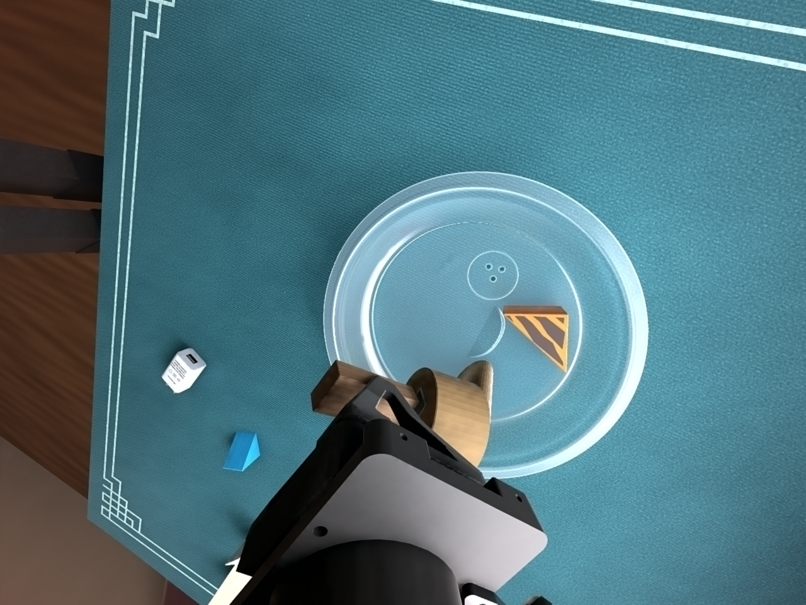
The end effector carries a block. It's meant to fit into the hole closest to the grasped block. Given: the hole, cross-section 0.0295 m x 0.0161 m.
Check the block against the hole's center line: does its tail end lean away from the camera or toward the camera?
Toward
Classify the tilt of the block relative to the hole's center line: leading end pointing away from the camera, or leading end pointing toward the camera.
Away
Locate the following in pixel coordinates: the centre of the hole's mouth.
(412, 414)
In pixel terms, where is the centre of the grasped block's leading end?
(403, 409)
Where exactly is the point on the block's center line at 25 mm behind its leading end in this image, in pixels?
(373, 399)
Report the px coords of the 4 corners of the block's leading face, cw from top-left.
(412, 386), (420, 402), (394, 432), (387, 415)
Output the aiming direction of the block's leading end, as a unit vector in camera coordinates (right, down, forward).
[0.73, 0.40, 0.54]
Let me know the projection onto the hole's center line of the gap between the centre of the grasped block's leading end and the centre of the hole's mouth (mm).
6.8
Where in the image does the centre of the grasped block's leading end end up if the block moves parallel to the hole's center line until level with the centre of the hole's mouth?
(412, 411)
